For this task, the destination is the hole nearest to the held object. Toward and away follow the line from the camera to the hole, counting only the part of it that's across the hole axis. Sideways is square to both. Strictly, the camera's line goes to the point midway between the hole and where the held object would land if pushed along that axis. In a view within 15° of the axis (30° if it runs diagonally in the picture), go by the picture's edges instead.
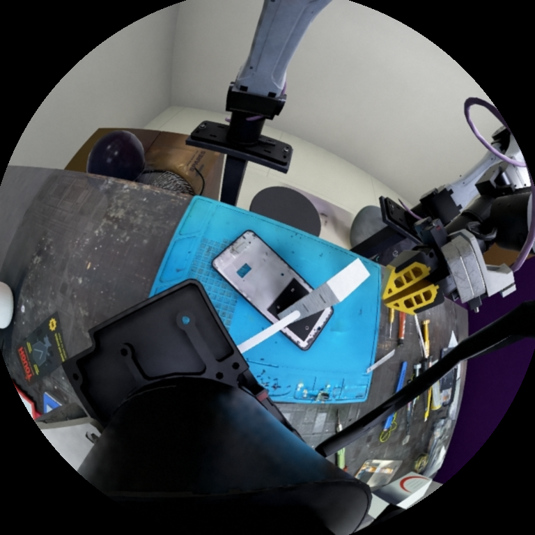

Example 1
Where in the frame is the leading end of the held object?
x=299, y=312

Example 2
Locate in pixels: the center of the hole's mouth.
x=305, y=307

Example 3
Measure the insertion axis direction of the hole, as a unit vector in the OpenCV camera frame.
[0.81, -0.44, 0.40]

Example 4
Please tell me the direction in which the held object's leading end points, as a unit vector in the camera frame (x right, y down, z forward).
[0.83, -0.44, 0.34]

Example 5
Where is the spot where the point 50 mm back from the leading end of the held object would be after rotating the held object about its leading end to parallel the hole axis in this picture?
x=251, y=345

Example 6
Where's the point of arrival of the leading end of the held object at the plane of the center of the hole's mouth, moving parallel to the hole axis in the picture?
x=304, y=308

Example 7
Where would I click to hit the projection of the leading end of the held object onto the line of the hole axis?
x=300, y=311

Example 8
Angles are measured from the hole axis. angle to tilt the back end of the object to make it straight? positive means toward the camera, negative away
+3.2°

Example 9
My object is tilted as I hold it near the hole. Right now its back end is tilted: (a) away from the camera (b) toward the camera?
a

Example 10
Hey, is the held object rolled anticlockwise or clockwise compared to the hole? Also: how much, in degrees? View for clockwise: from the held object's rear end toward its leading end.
Can't tell exactly from this view: probably between 35.0° clockwise and 23.0° anticlockwise. A closer look or another angle would help.

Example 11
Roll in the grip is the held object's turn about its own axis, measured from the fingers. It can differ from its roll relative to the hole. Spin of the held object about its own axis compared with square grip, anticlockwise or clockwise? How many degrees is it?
Can't tell exactly from this view: somewhere between 29.0° clockwise and 29.0° anticlockwise. A closer look or another angle would help.

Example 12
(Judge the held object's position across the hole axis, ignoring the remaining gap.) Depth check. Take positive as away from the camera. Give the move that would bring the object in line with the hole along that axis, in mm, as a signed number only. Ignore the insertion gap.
-3.4

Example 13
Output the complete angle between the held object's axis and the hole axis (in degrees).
3.7°
